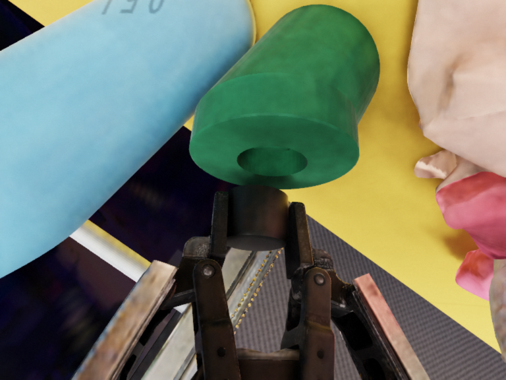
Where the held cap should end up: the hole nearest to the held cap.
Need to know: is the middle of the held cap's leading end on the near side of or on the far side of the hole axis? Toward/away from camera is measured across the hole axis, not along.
far side
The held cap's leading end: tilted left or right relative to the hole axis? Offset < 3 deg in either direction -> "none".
none
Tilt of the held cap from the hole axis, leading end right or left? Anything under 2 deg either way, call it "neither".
neither
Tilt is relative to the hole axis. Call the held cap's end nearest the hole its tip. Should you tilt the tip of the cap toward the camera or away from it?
toward
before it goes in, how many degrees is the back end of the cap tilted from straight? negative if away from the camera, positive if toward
+5°
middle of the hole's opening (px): (271, 163)
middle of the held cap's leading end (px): (256, 198)
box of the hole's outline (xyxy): [236, 146, 307, 176]
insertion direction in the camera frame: [0.07, -0.94, 0.32]
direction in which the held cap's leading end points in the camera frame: [0.05, -0.91, 0.41]
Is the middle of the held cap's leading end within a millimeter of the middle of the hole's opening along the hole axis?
no
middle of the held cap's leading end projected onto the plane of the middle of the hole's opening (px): (257, 173)
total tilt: 6 deg
